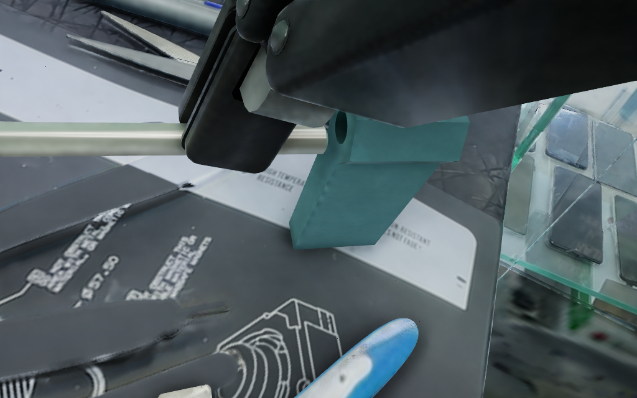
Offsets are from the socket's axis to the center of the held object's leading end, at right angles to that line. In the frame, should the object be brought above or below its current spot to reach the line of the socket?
Above
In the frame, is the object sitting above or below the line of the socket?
Below
